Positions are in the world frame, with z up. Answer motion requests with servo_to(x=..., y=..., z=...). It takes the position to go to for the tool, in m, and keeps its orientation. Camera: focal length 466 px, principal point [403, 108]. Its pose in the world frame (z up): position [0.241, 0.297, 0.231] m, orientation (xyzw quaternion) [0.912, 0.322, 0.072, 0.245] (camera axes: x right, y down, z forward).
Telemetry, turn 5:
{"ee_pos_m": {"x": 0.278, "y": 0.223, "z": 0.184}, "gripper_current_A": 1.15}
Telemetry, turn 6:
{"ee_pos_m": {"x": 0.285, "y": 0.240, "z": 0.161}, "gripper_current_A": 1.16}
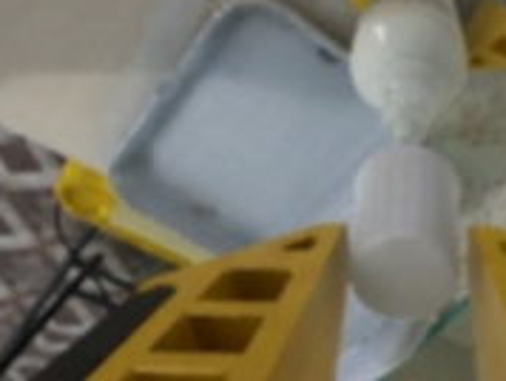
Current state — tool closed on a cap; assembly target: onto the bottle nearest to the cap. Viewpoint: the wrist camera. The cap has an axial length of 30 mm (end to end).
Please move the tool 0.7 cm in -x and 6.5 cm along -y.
servo_to(x=0.278, y=0.175, z=0.161)
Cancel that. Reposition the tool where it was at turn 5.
servo_to(x=0.278, y=0.223, z=0.184)
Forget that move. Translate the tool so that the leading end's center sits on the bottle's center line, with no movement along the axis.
servo_to(x=0.286, y=0.239, z=0.161)
